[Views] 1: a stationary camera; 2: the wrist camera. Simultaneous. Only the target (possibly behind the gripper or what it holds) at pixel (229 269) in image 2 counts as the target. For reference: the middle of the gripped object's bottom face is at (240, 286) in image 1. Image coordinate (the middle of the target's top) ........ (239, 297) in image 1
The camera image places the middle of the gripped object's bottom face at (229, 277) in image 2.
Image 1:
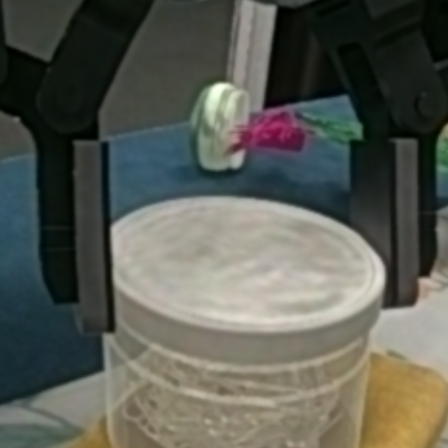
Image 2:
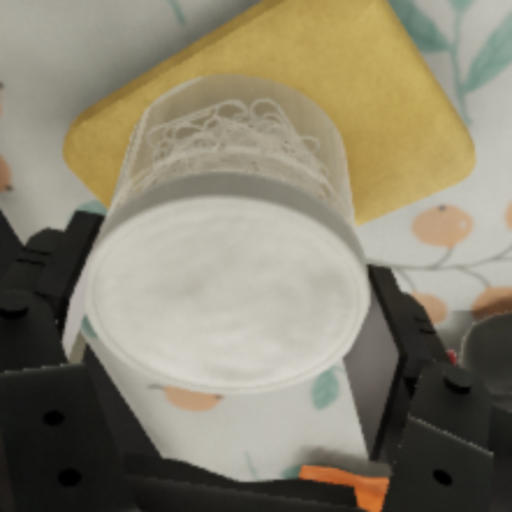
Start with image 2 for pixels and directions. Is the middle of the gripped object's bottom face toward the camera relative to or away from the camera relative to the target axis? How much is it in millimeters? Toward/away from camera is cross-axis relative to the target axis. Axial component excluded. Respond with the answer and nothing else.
Toward, 0.2 mm
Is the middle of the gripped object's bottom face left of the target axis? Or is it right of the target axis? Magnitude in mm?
Right, 0.1 mm
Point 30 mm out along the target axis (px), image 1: (250, 168)
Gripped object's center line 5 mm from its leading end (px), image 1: (242, 265)
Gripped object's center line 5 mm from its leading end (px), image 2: (227, 296)
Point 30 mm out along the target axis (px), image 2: (219, 394)
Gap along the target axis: 2.6 mm
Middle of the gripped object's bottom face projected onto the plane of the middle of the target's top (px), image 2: (229, 268)
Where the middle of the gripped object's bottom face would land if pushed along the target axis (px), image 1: (240, 296)
